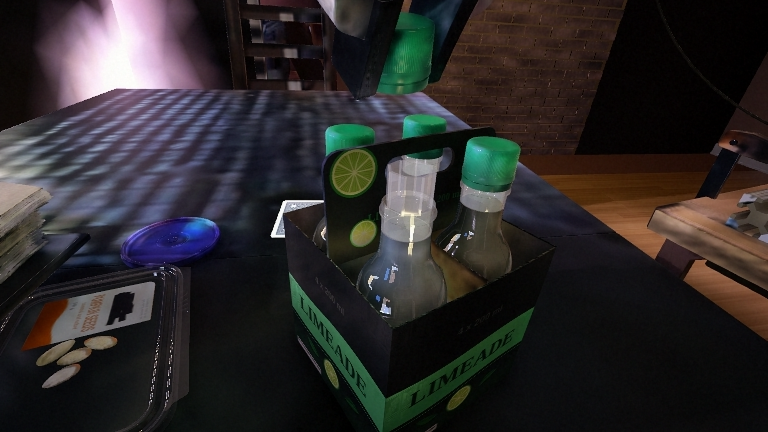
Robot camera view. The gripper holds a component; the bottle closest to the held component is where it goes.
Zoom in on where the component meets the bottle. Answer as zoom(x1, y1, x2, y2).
zoom(280, 0, 520, 240)
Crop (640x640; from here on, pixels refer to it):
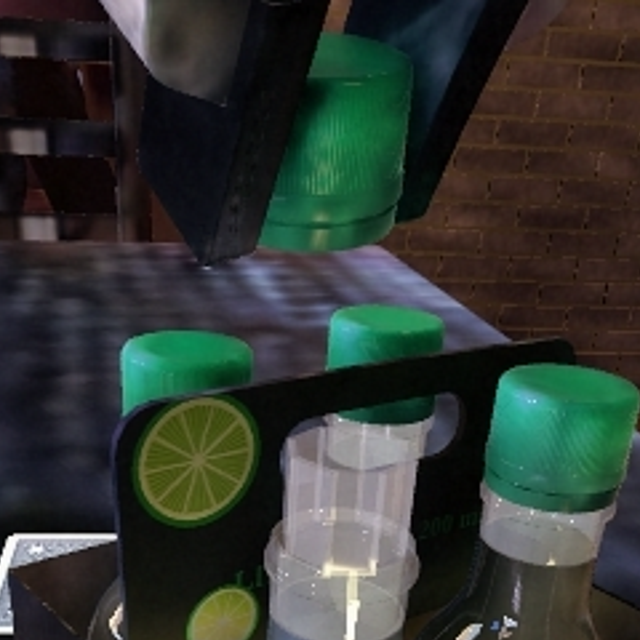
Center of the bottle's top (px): (351, 449)
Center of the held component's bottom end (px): (305, 215)
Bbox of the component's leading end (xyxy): [215, 183, 394, 253]
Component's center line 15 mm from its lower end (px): (311, 101)
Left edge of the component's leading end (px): (216, 209)
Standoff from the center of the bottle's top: 3.34 cm
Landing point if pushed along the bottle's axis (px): (293, 437)

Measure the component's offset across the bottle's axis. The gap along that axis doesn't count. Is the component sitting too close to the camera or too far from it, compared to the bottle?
Too far

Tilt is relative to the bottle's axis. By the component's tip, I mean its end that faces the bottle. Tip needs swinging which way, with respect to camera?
Toward the camera.

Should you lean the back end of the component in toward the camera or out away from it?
away

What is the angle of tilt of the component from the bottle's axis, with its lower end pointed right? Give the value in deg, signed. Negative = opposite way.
-1
